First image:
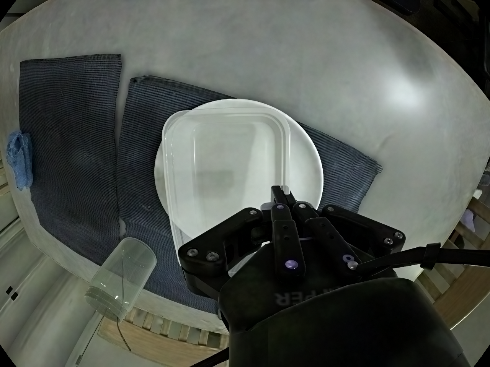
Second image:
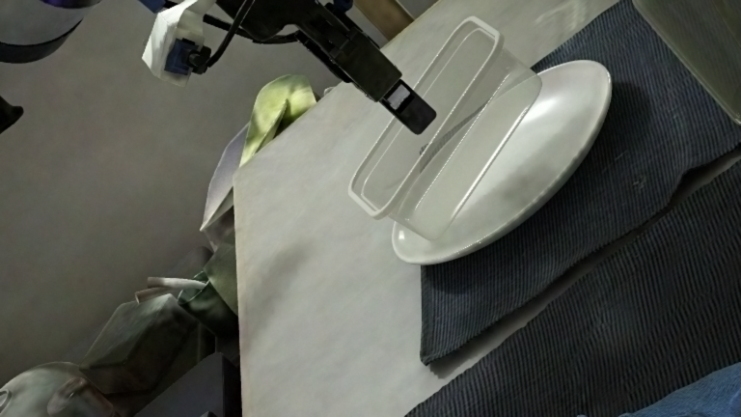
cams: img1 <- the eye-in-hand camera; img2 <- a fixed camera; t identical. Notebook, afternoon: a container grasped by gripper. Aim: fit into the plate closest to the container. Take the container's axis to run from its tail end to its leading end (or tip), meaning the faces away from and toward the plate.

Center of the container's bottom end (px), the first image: (234, 191)
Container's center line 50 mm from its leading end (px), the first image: (226, 208)
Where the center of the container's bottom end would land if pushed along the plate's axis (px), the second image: (490, 166)
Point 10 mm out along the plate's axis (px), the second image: (490, 149)
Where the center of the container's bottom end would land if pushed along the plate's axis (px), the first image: (236, 184)
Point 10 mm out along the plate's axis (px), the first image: (233, 195)

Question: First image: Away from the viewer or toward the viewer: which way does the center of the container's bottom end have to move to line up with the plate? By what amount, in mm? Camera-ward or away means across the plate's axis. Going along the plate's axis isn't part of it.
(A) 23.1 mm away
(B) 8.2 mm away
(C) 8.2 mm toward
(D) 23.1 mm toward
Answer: B
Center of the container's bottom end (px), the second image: (477, 152)

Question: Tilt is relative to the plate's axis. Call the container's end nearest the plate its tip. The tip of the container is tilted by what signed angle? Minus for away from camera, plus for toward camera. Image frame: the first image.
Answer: -11.4°

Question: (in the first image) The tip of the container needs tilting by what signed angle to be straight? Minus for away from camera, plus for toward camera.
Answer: +11.4°
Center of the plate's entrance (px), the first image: (235, 191)
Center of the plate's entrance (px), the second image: (499, 158)
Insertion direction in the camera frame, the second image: [0.65, 0.67, 0.35]
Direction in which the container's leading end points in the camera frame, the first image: [0.08, -0.24, 0.97]
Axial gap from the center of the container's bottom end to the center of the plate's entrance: 14.7 mm
